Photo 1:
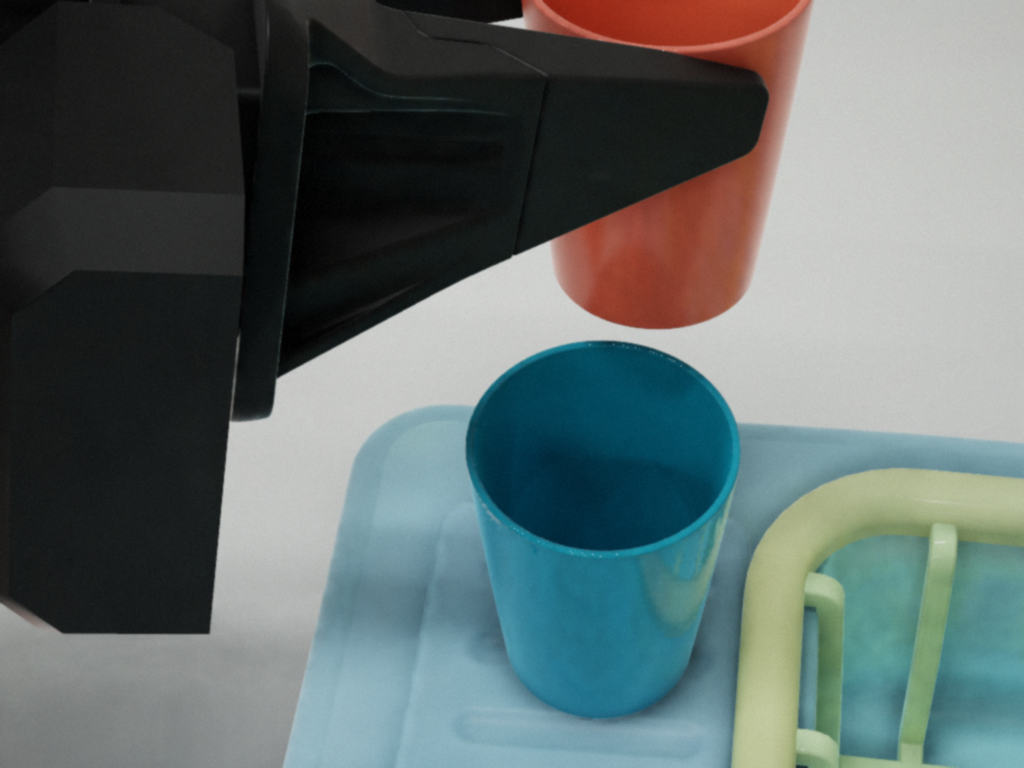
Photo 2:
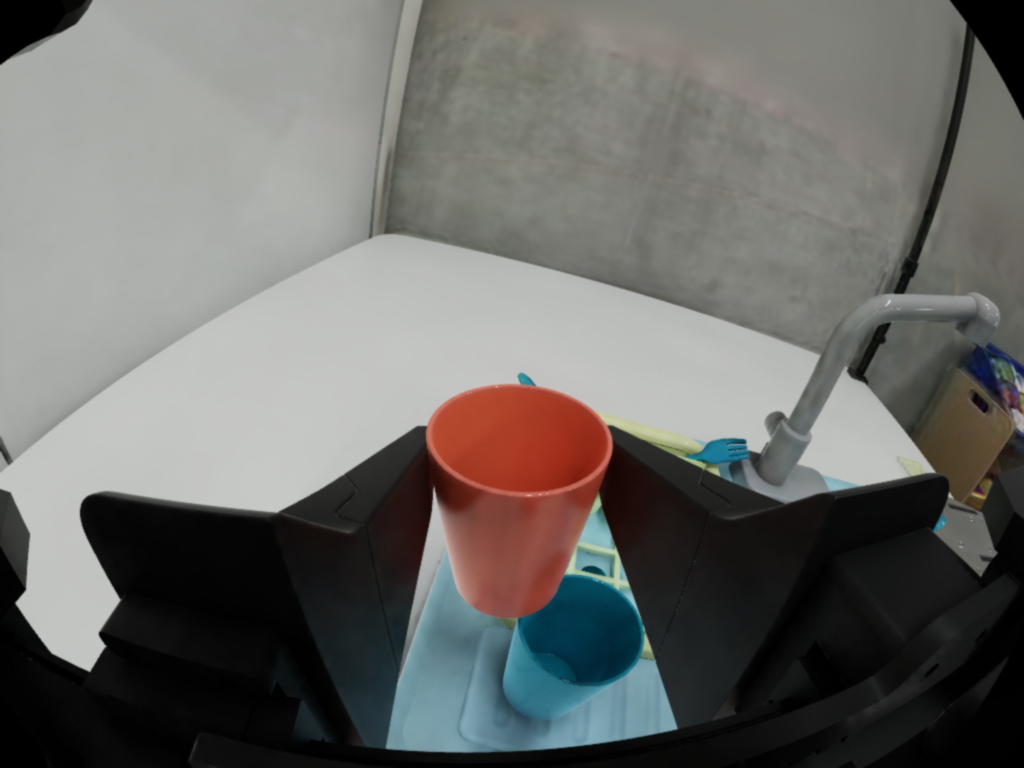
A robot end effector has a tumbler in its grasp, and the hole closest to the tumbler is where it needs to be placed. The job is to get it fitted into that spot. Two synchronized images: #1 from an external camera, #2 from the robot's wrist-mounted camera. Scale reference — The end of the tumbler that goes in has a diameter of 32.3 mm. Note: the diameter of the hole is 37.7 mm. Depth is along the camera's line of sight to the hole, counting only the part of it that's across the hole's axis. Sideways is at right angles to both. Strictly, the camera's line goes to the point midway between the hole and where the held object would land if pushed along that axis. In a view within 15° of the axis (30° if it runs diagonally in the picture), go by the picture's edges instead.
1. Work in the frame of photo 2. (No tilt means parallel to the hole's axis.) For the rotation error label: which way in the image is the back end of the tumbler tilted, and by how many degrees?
Left, 7.6°
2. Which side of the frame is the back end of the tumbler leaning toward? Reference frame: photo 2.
Left
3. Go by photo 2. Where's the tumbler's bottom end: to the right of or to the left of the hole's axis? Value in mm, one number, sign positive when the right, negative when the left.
-27.6
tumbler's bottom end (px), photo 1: [653, 265]
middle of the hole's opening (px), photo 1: [603, 444]
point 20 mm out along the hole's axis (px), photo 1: [604, 356]
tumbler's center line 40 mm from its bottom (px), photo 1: [664, 45]
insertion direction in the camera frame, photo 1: [0.02, 0.64, 0.77]
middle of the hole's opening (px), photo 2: [583, 626]
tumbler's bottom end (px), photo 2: [506, 575]
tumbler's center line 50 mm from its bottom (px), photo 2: [519, 441]
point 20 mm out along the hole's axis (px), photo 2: [605, 593]
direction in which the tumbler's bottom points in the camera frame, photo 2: [-0.06, 0.86, 0.50]
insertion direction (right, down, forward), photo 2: [-0.19, 0.84, 0.51]
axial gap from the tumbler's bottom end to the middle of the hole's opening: 10.1 mm
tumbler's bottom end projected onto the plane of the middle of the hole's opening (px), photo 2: [500, 593]
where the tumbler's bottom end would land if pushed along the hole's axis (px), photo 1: [651, 309]
